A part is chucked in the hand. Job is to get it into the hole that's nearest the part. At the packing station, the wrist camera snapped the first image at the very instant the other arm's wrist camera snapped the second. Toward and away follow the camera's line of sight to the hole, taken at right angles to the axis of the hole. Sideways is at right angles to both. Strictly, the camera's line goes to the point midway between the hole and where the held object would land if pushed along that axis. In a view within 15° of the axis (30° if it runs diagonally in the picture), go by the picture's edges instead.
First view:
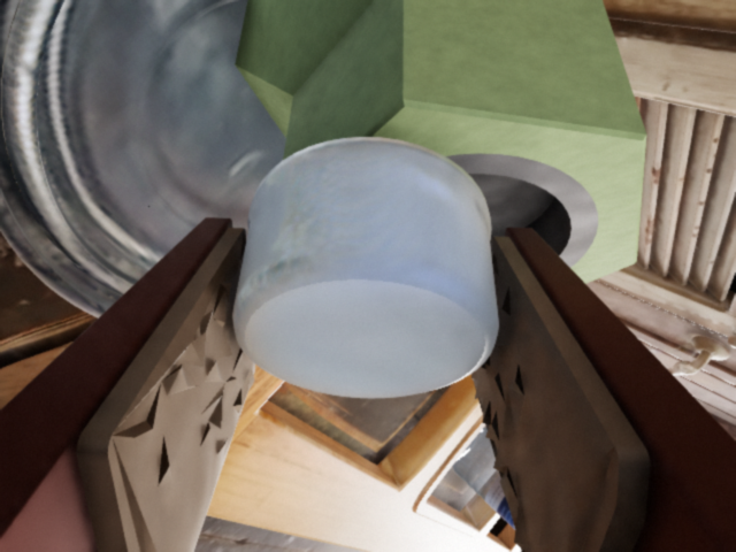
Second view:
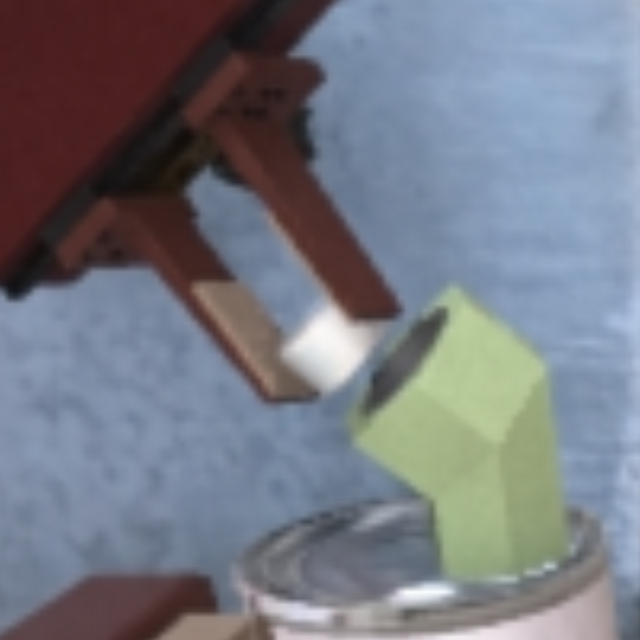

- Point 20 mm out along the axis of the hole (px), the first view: (470, 362)
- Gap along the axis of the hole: 7.2 mm
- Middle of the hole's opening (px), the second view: (404, 361)
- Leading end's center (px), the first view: (369, 232)
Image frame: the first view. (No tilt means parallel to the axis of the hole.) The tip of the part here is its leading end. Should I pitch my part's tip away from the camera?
No.
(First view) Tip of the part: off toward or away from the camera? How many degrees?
Away, 6°
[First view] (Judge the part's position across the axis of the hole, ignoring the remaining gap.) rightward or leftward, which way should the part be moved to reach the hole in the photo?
rightward
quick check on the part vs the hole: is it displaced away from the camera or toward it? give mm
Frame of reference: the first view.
toward the camera, 13.7 mm
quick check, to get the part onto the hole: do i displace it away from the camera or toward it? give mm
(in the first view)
away from the camera, 13.7 mm
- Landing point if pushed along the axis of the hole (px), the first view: (371, 190)
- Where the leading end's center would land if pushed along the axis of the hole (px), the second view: (379, 372)
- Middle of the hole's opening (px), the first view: (462, 243)
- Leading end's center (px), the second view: (358, 357)
